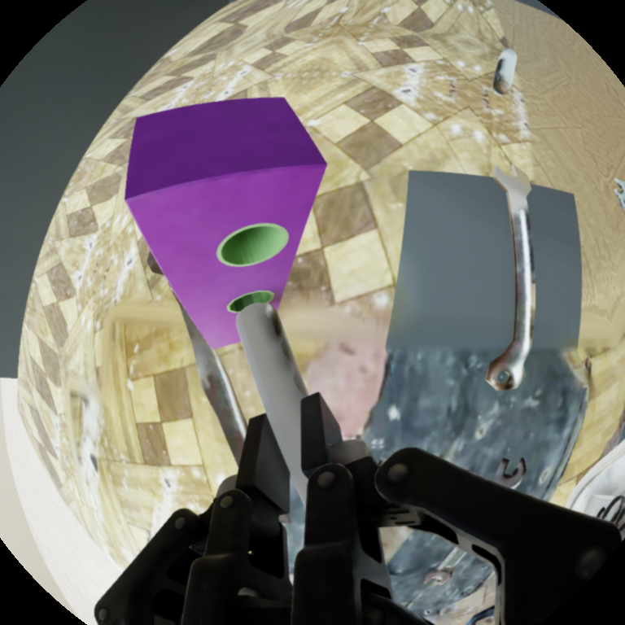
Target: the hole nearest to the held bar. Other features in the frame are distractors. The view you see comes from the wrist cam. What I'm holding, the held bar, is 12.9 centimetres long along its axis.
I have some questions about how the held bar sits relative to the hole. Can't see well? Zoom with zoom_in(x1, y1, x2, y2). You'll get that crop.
zoom_in(160, 260, 370, 470)
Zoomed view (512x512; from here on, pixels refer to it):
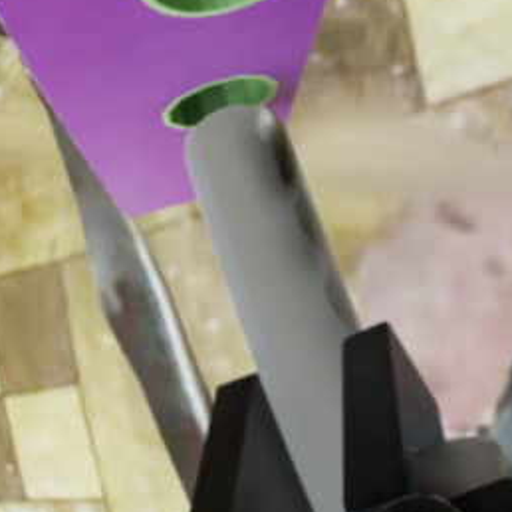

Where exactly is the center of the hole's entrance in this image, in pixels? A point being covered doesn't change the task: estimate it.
(220, 103)

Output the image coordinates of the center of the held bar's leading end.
(225, 113)

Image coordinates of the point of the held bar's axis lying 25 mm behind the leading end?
(267, 238)

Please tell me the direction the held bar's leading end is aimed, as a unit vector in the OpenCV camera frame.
[-0.36, -0.89, 0.28]

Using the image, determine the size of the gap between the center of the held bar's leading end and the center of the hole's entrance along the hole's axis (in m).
0.0023 m

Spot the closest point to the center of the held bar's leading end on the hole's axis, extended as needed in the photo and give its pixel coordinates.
(224, 114)

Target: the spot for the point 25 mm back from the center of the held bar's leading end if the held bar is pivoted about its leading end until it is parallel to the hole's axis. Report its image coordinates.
(265, 239)

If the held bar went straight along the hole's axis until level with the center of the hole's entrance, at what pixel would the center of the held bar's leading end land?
(222, 102)

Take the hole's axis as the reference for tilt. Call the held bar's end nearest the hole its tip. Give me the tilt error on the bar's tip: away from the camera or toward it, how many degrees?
Away from the camera, 2.8°

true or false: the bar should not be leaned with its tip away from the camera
true

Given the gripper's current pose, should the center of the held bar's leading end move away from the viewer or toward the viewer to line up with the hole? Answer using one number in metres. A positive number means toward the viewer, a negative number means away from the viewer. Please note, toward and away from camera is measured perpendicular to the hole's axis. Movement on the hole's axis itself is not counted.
-0.0004

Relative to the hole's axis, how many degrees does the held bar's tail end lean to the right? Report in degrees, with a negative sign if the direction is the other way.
0.8

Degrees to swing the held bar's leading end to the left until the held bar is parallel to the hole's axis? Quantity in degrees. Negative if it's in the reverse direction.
-0.8
